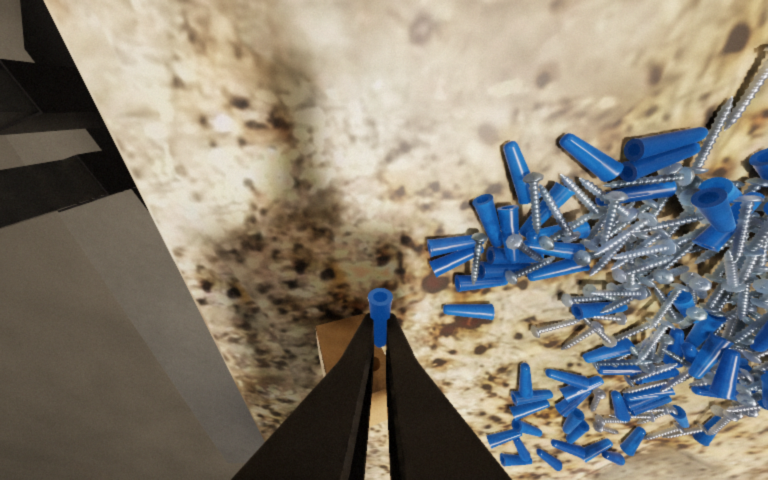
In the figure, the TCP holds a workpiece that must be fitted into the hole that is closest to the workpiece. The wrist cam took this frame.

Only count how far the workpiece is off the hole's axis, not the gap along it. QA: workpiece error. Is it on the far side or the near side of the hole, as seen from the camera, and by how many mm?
Near side, 6.8 mm
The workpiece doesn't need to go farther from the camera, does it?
Yes, it does.
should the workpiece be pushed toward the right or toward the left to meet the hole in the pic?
toward the left
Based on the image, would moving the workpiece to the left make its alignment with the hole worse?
No
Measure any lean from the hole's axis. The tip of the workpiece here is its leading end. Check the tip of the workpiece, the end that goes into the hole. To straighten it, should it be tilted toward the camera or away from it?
Toward the camera
